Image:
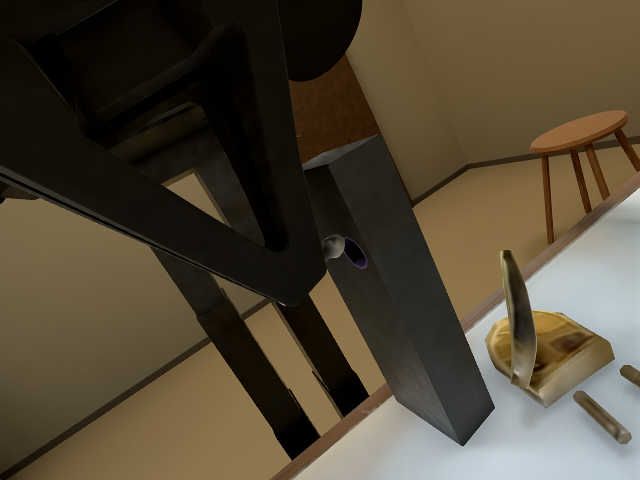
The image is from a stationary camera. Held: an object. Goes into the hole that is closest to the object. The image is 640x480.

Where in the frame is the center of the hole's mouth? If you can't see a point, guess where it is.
[353, 253]
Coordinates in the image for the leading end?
[339, 239]
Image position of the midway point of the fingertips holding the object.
[304, 287]
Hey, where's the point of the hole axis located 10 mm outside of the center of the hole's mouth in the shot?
[329, 270]
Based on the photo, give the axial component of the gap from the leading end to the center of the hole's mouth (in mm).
2.7 mm
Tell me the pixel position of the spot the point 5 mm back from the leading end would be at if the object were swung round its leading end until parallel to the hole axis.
[327, 247]
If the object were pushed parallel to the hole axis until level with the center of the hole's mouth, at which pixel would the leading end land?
[346, 234]
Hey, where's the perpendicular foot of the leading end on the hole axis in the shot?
[347, 257]
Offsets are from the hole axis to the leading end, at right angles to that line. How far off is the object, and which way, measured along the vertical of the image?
6.0 mm toward the top
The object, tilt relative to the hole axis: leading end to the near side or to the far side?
far side
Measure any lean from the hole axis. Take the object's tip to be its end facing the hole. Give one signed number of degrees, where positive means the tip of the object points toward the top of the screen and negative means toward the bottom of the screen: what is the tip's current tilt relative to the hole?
10.6
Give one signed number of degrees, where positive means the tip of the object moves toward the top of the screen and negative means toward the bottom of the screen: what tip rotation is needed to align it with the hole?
-10.6
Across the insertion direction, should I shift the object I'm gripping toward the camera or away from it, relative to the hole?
I should shift it away from the camera.
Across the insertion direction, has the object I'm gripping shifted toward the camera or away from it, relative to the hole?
It has shifted toward the camera.
